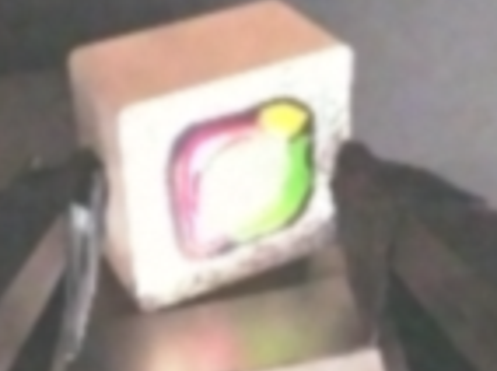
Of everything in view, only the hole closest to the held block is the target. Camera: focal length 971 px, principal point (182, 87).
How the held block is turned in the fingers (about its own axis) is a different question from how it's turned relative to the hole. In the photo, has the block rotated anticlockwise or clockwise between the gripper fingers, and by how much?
It has rotated 26° anticlockwise between the fingers.
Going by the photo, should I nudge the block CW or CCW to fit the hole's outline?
Nudge it 14° CW.
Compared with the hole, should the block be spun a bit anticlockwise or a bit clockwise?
clockwise
